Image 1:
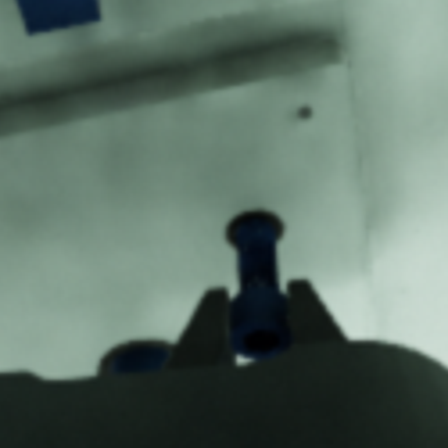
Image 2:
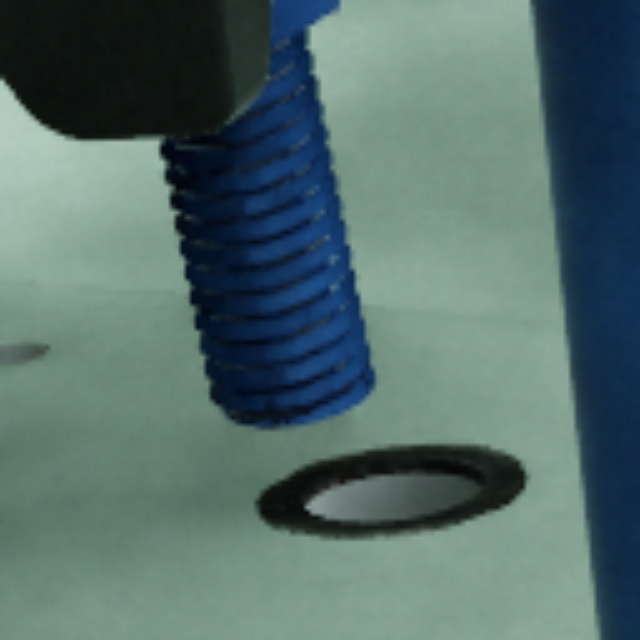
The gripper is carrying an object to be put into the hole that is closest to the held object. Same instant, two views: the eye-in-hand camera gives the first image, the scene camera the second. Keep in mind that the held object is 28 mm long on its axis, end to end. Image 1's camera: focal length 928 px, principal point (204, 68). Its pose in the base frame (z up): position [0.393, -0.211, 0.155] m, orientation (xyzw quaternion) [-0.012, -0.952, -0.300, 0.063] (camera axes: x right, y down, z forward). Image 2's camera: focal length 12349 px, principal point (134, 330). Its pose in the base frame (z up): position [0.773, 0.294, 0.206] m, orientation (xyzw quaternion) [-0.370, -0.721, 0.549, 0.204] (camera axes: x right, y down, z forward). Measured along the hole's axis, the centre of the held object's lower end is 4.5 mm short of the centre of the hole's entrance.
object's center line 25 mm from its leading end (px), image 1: (261, 328)
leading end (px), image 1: (255, 230)
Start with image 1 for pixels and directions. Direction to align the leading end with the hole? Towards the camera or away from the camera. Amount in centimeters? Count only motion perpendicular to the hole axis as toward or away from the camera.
away, 0.5 cm
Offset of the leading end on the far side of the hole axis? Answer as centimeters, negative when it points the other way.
-0.5
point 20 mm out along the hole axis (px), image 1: (272, 303)
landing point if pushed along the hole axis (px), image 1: (251, 215)
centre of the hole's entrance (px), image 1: (255, 231)
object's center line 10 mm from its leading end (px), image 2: (255, 201)
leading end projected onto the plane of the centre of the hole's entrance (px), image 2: (304, 482)
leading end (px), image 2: (293, 392)
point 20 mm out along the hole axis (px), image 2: (347, 86)
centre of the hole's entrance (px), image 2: (392, 489)
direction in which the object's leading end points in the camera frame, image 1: [0.00, -0.58, 0.81]
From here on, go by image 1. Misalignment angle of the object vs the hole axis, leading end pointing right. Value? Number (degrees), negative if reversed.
7.4
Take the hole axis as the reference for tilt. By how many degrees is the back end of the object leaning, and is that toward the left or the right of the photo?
7.4°, toward the left.
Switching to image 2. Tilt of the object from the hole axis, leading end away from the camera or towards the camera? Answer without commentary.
away
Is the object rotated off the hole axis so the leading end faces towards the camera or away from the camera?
away
